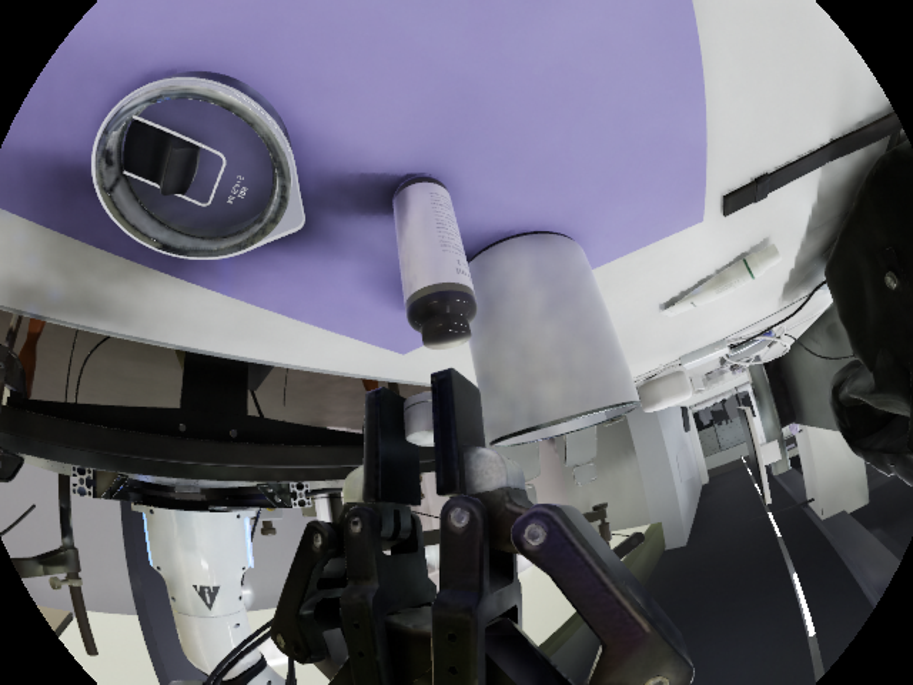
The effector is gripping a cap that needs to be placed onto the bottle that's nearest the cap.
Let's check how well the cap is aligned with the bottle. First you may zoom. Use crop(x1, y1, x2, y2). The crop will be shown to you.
crop(370, 310, 520, 460)
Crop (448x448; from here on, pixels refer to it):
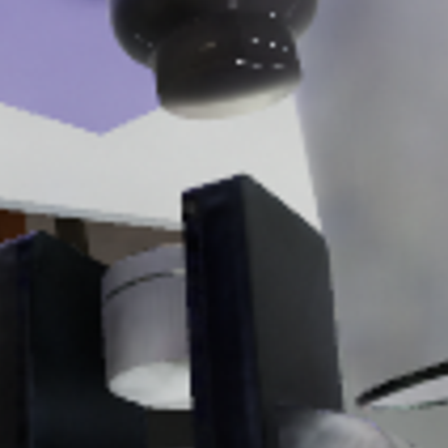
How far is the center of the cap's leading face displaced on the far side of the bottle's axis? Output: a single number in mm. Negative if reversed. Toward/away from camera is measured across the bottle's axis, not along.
17.3
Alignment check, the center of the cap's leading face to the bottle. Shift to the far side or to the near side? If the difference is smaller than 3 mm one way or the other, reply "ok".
Near side
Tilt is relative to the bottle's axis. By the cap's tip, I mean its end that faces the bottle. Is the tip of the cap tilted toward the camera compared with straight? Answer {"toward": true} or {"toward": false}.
{"toward": false}
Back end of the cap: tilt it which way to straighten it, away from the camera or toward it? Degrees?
Away from the camera, 9°
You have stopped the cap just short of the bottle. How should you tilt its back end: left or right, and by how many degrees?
Right, 5°
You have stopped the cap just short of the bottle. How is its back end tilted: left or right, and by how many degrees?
Left, 5°
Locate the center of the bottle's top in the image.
[230, 89]
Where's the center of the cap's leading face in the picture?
[192, 278]
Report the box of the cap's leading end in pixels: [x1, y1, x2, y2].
[102, 240, 282, 310]
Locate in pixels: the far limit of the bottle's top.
[232, 118]
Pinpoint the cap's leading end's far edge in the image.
[199, 309]
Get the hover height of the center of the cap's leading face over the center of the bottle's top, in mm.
15.6
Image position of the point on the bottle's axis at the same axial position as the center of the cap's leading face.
[255, 227]
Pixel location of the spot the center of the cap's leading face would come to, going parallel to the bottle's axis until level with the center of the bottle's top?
[173, 156]
